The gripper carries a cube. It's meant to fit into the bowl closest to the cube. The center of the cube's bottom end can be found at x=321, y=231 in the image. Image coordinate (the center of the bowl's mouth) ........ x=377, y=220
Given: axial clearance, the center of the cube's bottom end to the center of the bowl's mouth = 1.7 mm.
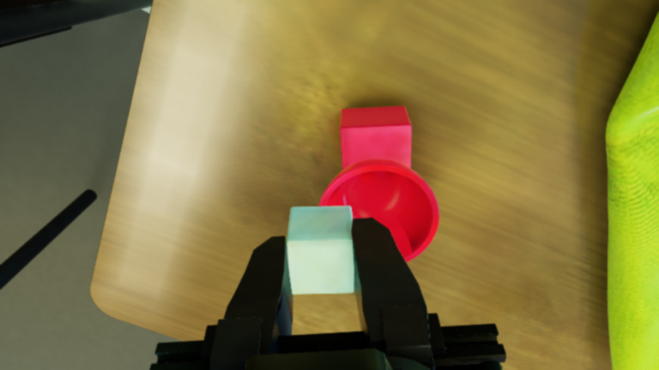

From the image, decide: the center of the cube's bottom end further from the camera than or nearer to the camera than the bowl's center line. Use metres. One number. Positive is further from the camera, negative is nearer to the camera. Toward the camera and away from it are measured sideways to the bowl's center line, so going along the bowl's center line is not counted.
0.004
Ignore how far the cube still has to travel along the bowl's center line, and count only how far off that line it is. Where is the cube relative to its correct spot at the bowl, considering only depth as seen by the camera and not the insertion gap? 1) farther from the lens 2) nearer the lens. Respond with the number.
1
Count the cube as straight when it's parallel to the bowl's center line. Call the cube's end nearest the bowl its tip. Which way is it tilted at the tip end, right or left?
left
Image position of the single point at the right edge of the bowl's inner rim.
x=433, y=221
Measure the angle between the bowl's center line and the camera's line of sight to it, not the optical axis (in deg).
32°
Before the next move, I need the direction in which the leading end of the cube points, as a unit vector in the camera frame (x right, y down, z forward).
[-0.01, -0.46, 0.89]
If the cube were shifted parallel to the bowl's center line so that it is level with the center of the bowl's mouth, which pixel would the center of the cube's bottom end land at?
x=321, y=228
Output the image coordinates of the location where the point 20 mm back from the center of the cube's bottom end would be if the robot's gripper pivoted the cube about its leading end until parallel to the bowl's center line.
x=318, y=262
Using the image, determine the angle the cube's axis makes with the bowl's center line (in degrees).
3°
